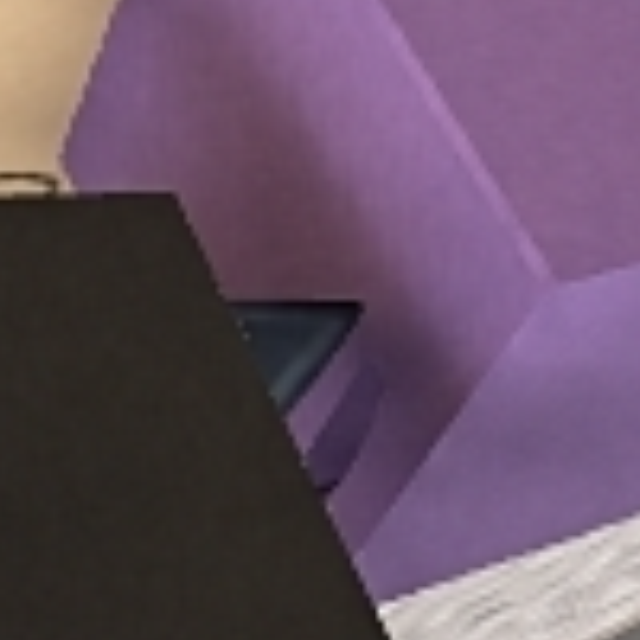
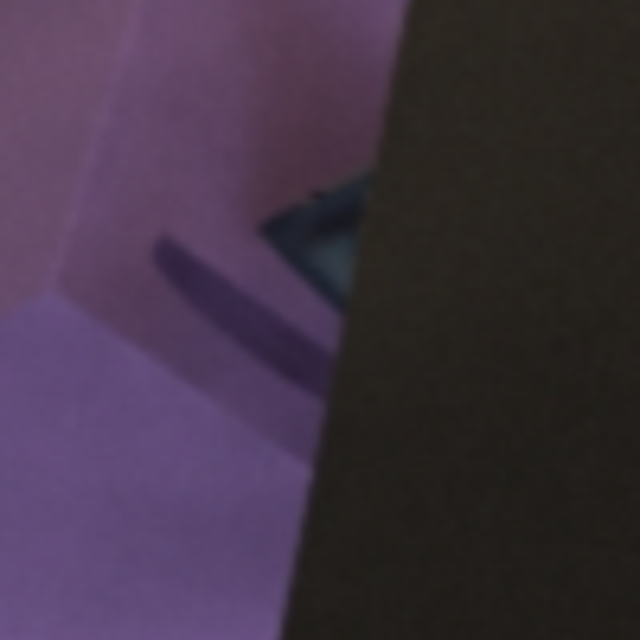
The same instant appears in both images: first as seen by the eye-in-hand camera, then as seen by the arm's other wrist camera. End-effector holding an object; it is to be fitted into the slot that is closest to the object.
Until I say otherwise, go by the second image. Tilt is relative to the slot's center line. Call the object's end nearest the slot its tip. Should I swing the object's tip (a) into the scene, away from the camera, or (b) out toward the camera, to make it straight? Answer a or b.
a

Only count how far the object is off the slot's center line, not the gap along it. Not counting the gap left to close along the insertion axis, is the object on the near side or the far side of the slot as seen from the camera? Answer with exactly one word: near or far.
far
